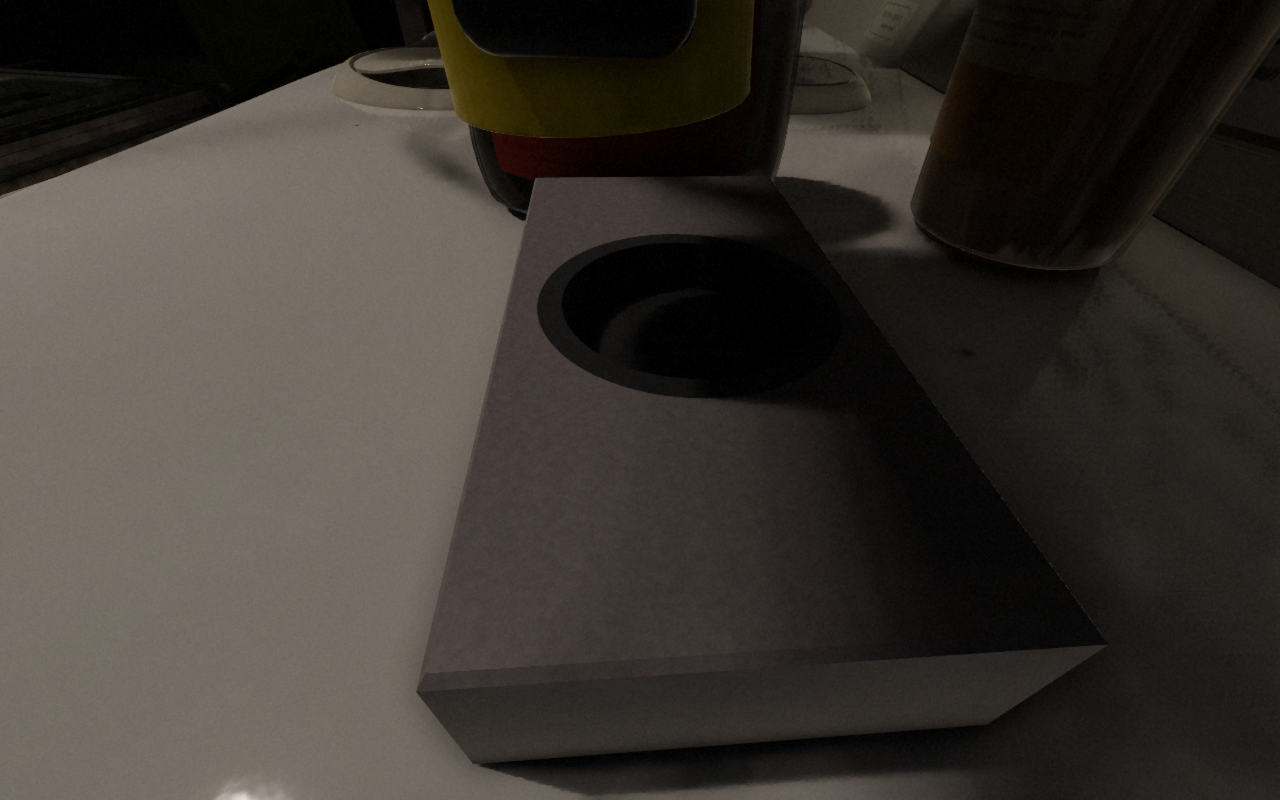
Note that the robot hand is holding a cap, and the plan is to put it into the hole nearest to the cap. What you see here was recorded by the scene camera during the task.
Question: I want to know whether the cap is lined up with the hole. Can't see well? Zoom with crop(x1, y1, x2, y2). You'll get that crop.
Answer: crop(350, 0, 1040, 690)
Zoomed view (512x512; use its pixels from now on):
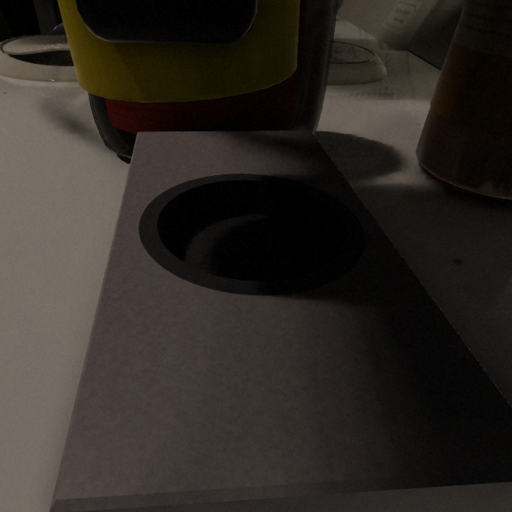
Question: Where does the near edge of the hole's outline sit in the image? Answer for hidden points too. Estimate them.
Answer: (255, 281)
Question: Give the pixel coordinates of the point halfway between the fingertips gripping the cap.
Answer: (193, 29)
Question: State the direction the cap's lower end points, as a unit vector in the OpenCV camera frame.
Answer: [0.05, 0.74, 0.68]
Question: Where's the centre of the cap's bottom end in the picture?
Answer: (187, 70)
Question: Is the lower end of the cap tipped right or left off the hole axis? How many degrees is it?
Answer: right, 4°
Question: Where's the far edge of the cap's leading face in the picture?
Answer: (194, 49)
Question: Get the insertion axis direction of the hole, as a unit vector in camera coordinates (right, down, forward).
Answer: [-0.02, 0.74, 0.67]
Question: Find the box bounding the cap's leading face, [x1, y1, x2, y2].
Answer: [78, 48, 296, 103]
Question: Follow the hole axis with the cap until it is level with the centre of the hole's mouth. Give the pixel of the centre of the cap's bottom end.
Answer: (191, 215)
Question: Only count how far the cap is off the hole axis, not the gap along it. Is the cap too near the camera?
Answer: No
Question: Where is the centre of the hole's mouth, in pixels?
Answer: (250, 221)
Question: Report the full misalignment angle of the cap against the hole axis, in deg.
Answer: 4°
